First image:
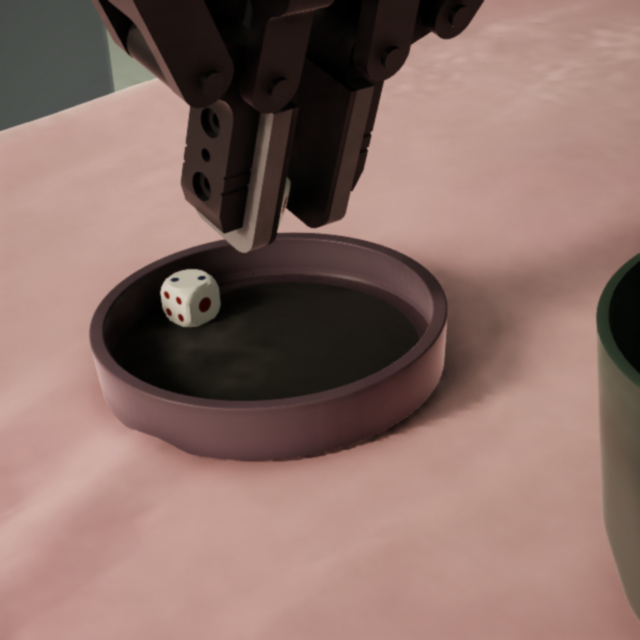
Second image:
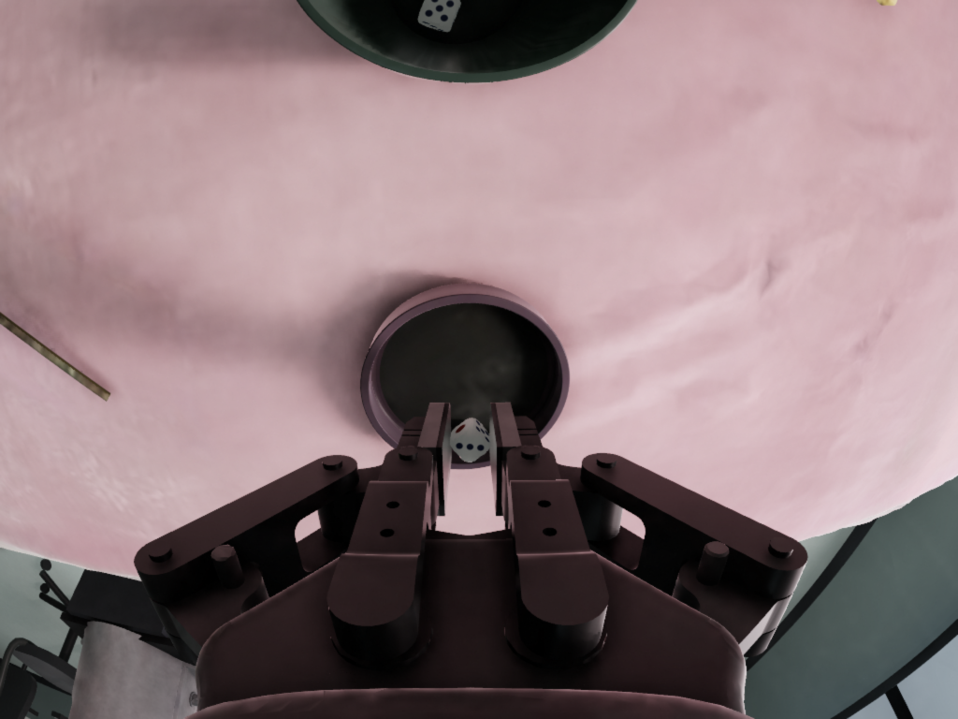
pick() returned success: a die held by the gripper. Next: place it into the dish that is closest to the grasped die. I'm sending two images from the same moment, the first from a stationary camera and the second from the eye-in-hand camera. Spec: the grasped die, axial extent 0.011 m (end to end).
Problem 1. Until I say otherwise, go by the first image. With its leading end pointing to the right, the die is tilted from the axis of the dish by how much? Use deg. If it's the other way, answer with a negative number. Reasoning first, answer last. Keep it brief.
Leading end at [257, 218]
10 mm back along its center line: [264, 181]
If it were straight, that would be at [253, 178]
The difference has a component of 10.2 px to the right
At about 4.5 px/mm, that's 10.2 / 4.5 = 2.3 mm
Its tail end leans asin(2.3 / 10) = 13° that way, so its leading end points to the left
Answer: -13
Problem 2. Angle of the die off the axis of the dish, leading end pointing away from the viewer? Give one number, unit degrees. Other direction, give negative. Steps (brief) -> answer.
Leading end at [257, 218]
10 mm back along its center line: [264, 181]
If it were straight, that would be at [253, 178]
The difference has a component of 2.9 px toward the viewer
At about 1.86 px/mm, that's 2.9 / 1.86 = 1.6 mm
Its tail end leans asin(1.6 / 10) = 9° that way, so its leading end points away from the viewer
Answer: 9
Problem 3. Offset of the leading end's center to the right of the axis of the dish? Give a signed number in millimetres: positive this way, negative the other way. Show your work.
Leading end at [257, 218], dish at [267, 312]
Gap along the axis ≈ 23.8 mm
Pushed straight in, it lands at [266, 310]
Its miss has a component of 1.3 px to the left
Scale that way ≈ 4.31 px/mm
Offset = 1.3 / 4.31 = 0.3 mm
Answer: -0.3
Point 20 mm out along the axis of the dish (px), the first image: [260, 235]
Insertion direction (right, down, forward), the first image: [0.07, 0.87, 0.49]
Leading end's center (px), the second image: [470, 433]
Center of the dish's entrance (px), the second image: [466, 393]
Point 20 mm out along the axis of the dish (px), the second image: [470, 424]
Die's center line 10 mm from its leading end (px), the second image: [470, 445]
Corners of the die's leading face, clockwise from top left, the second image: [449, 431], [472, 413], [491, 435], [468, 452]
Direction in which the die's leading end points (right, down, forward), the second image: [0.00, -0.27, 0.96]
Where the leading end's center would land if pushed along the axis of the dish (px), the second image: [465, 394]
